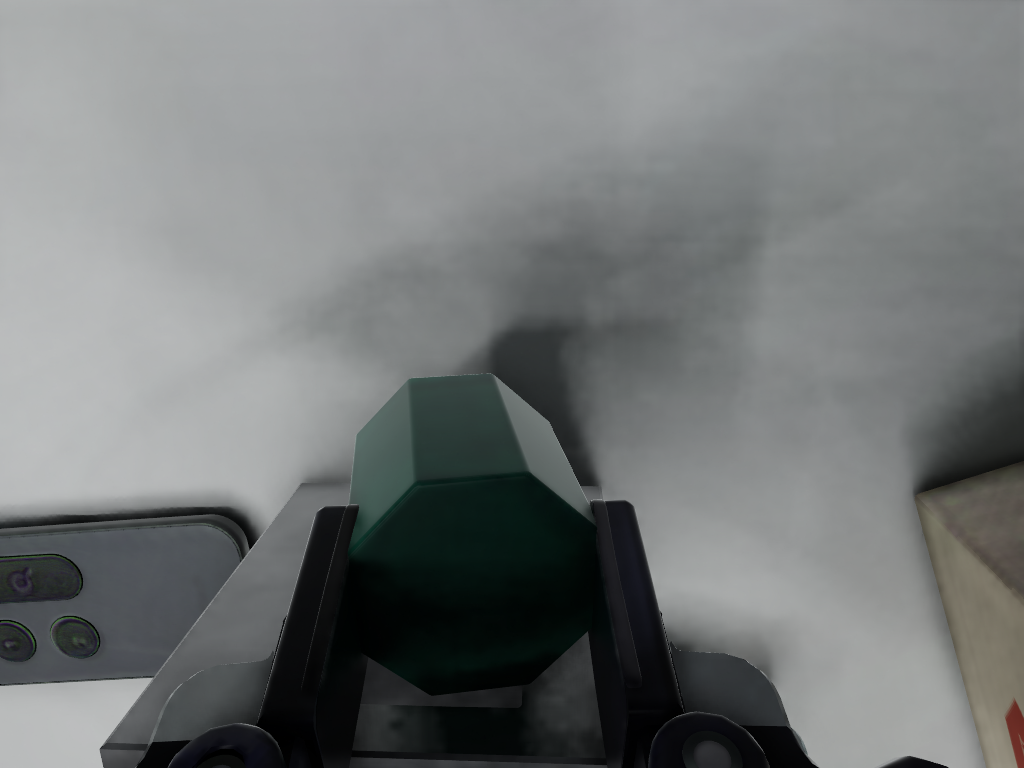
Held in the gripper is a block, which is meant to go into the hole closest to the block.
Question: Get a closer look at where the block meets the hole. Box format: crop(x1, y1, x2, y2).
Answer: crop(200, 148, 820, 768)
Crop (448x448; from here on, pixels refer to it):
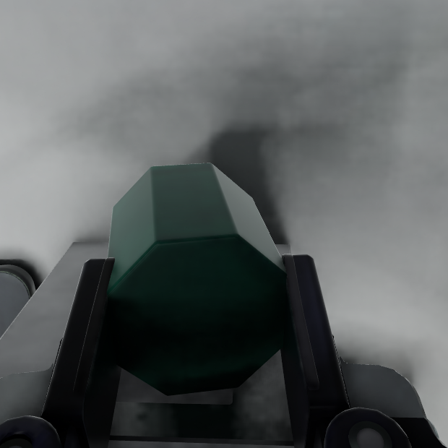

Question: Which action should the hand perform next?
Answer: Swing the block's tail end 5 deg away from the viewer, pivoting on its leading end. Twist it 11 deg clockwise, as seen from its tail end. Move the block 9.1 mm to the left. Then push it straight in.

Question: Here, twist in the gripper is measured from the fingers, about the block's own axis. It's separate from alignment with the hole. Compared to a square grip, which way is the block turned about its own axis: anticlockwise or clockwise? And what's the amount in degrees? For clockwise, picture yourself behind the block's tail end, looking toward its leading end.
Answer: Anticlockwise, 6 deg

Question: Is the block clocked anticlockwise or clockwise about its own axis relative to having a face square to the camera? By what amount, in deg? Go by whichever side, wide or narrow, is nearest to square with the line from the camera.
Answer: Anticlockwise, 3 deg
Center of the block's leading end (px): (194, 332)
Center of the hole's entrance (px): (158, 343)
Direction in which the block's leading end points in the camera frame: [0.02, 0.92, 0.38]
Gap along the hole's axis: 2.6 mm
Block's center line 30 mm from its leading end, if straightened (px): (191, 219)
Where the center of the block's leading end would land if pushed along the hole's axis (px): (195, 341)
